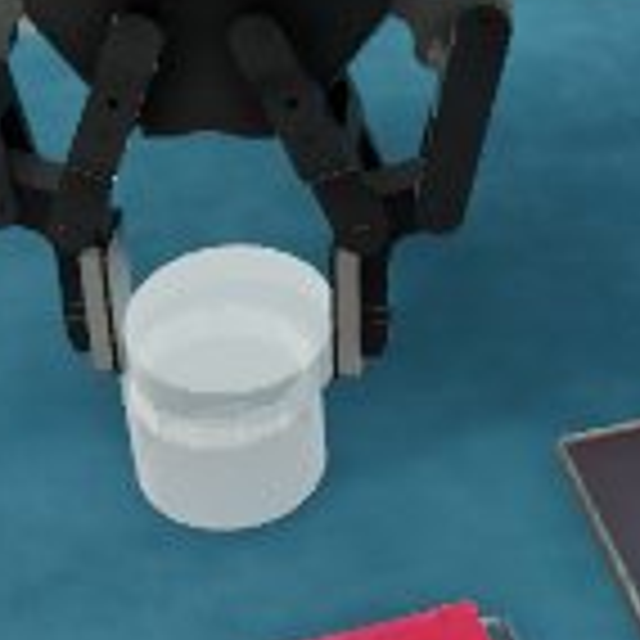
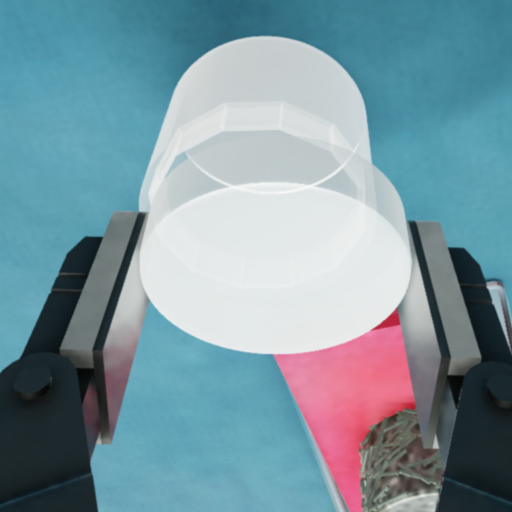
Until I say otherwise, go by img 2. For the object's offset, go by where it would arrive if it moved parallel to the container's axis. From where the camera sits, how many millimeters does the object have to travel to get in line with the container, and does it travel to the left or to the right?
4 mm, to the left
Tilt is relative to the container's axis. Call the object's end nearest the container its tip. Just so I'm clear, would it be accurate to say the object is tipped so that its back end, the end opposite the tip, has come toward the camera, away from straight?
No
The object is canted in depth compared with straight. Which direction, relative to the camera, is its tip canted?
Toward the camera
